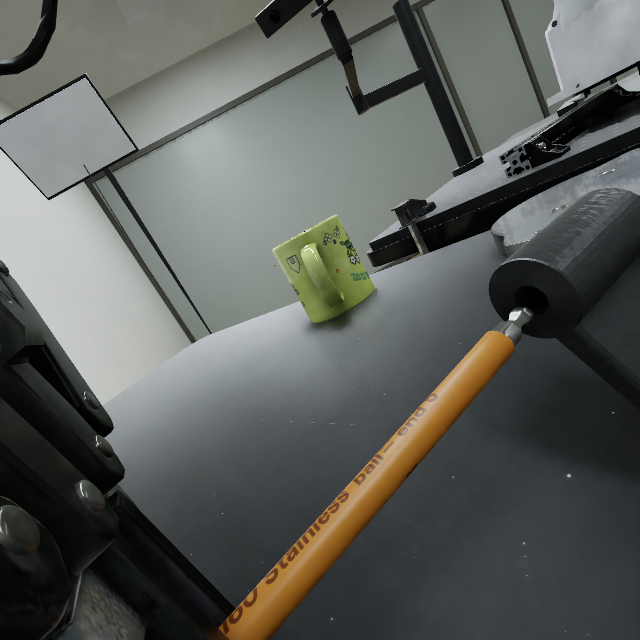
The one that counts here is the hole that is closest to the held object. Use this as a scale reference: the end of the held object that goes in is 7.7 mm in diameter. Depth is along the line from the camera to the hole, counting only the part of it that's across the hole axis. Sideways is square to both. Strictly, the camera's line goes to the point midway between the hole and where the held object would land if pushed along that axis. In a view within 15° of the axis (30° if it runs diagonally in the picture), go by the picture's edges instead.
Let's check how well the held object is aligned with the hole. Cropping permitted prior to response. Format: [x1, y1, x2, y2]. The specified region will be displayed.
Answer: [450, 280, 570, 400]
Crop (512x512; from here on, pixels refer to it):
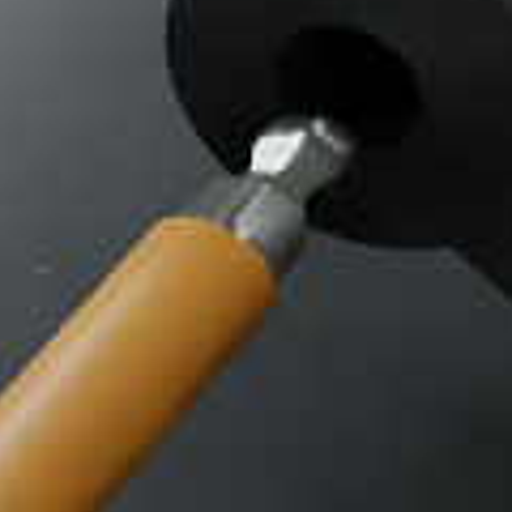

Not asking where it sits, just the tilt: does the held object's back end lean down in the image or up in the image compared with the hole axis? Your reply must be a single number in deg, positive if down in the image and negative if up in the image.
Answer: +3

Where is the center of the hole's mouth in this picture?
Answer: (344, 87)

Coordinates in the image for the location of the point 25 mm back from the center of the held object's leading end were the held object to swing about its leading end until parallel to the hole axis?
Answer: (83, 379)

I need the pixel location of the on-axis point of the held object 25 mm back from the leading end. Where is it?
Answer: (80, 419)

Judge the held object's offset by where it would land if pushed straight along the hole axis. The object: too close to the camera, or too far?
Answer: Too far

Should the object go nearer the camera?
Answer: Yes

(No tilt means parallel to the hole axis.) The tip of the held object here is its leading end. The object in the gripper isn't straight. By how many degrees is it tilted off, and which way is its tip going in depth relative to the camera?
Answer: 8°, tip toward the camera

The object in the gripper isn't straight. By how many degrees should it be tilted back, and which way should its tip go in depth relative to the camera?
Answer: 8°, tip away from the camera

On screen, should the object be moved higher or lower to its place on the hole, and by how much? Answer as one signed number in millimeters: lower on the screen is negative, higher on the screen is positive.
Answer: +1 mm

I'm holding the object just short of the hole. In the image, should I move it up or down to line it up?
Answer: up

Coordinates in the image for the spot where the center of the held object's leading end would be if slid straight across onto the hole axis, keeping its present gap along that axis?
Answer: (322, 109)

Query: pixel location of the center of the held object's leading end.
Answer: (326, 138)

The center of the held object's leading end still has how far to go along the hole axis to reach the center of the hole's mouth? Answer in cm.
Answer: 0.3 cm

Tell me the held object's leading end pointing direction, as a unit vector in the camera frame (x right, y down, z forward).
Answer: [0.71, -0.62, 0.32]

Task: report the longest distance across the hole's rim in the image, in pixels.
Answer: 157 px

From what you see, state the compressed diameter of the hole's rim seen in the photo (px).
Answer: 114 px
